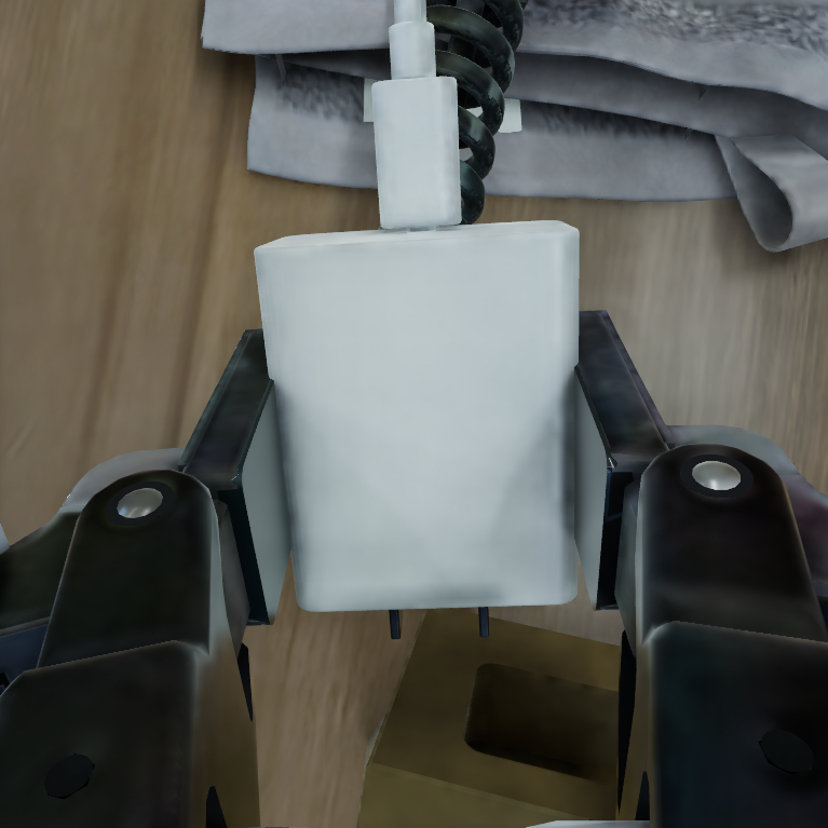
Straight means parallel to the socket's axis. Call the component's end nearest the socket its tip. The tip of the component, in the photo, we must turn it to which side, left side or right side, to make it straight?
left
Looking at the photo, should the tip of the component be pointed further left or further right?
It should be pointed further left.
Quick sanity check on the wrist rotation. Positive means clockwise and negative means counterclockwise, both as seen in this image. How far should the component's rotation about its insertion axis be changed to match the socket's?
9°
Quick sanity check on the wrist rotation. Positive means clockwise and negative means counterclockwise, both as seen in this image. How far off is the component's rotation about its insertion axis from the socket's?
-9°
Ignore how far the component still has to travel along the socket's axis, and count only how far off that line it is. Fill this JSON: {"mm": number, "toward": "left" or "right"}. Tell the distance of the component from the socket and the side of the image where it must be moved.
{"mm": 25.4, "toward": "right"}
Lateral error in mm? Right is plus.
-25.4 mm
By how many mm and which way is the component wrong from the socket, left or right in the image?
25.4 mm left
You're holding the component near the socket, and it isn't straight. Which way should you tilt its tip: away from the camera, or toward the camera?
toward
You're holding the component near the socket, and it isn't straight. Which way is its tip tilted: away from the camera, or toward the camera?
away
